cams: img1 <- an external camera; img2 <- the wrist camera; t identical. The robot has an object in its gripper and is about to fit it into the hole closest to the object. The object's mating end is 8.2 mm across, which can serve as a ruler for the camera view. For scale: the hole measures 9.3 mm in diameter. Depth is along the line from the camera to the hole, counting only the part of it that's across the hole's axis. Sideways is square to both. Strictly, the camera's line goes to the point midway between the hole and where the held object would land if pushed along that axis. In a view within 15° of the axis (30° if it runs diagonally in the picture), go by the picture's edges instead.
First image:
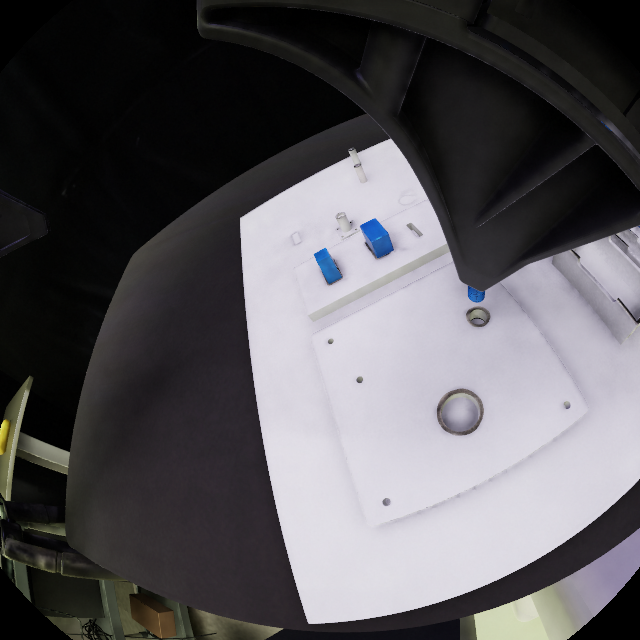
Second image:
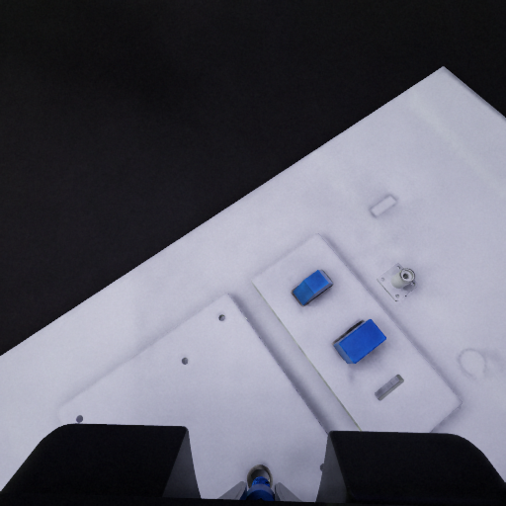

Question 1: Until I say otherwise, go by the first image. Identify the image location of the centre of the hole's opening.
(478, 316)
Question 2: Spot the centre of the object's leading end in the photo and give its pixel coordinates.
(476, 295)
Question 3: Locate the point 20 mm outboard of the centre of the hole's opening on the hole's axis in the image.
(479, 292)
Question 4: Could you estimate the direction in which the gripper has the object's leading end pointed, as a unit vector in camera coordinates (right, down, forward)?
[0.43, 0.52, 0.74]
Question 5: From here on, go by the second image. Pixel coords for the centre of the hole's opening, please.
(259, 479)
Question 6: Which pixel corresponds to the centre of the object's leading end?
(260, 486)
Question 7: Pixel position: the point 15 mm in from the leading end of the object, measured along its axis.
(260, 497)
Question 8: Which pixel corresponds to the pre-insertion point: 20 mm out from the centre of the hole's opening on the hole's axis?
(258, 493)
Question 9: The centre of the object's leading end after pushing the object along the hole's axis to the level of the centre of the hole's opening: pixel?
(261, 476)
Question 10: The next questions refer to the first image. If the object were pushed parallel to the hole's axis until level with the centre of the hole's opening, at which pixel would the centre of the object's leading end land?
(475, 314)
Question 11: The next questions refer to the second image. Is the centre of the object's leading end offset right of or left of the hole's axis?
right
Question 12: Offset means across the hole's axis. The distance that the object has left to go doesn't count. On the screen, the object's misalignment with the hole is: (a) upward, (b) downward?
(a) upward
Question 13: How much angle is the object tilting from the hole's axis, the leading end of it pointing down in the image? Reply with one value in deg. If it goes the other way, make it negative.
0.8
